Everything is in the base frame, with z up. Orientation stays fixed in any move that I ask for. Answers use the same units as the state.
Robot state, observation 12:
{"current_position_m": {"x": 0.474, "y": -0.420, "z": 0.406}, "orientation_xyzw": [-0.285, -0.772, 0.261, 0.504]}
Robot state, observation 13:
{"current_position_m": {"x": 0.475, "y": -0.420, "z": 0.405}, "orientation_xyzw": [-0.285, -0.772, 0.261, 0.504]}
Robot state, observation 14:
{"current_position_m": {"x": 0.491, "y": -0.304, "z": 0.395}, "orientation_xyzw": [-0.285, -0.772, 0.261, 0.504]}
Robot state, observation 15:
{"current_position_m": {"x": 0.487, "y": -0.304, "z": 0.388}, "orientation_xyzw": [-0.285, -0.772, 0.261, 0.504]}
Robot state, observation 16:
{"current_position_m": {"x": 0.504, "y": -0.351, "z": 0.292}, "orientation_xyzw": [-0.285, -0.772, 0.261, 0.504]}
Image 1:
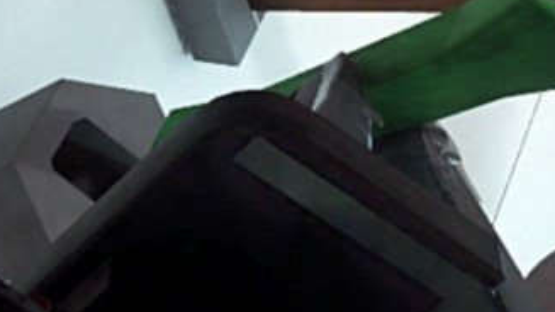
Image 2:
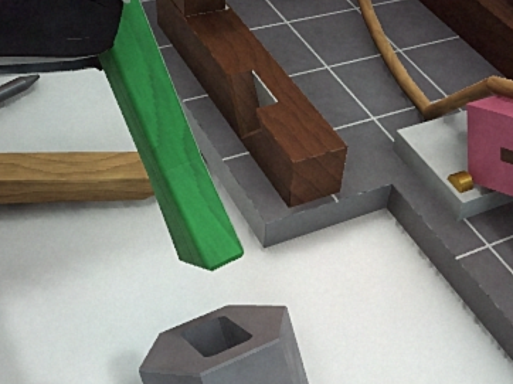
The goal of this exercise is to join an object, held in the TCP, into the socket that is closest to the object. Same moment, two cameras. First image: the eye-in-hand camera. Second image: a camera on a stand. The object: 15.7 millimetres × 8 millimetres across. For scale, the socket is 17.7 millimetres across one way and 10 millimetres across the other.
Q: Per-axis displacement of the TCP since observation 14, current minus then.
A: {"x": 0.013, "y": -0.047, "z": -0.103}
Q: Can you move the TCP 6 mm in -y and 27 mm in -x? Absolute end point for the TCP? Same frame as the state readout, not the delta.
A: {"x": 0.477, "y": -0.357, "z": 0.292}
